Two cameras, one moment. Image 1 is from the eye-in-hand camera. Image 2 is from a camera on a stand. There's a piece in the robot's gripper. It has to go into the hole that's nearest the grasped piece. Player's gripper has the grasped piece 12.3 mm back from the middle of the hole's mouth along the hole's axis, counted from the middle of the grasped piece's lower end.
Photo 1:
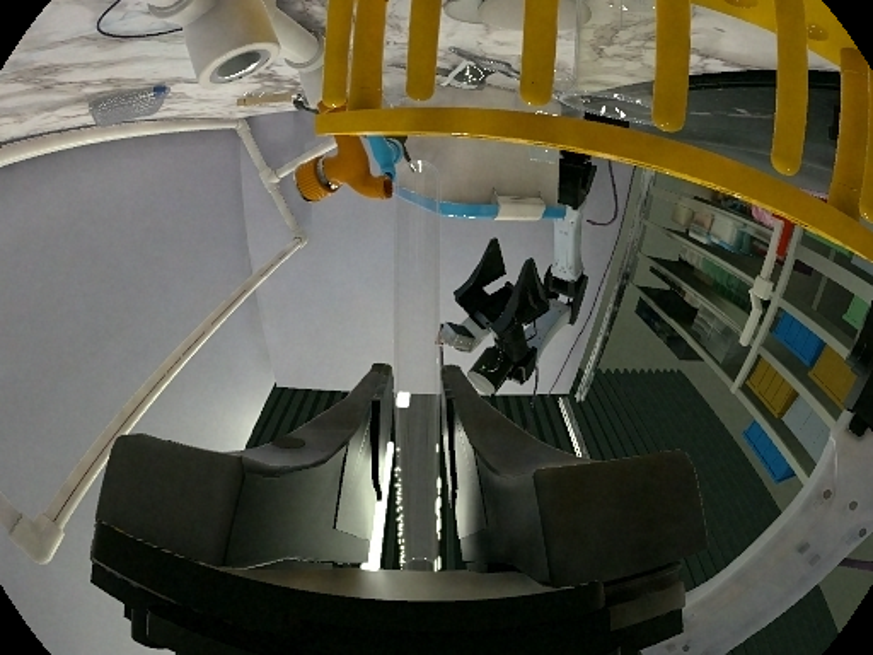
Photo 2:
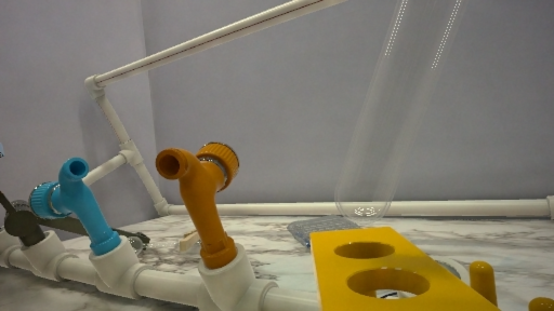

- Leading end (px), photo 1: (418, 161)
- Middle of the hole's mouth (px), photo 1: (404, 133)
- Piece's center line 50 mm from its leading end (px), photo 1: (416, 274)
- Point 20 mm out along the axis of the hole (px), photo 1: (402, 178)
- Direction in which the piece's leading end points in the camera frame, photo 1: [0.00, -1.00, -0.07]
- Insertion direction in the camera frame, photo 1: [0.06, -0.87, -0.49]
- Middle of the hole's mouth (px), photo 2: (363, 249)
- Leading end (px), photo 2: (353, 220)
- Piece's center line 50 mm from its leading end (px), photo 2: (402, 84)
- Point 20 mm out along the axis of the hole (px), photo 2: (358, 196)
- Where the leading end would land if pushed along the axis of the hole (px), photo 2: (356, 254)
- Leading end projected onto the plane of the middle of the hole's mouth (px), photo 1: (419, 134)
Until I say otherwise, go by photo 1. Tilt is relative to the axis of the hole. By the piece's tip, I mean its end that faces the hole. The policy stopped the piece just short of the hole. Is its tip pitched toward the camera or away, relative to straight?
Its tip is pitched away from the camera.
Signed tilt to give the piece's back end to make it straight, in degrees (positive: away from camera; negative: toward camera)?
+26°
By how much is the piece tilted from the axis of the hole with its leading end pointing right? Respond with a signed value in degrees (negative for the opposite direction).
-1
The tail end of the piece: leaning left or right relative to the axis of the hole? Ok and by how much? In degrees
Right, 1°
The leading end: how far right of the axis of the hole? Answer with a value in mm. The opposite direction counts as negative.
6.3
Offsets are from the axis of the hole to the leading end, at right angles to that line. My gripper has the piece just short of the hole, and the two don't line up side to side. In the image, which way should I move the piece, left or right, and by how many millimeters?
Left, 6.3 mm
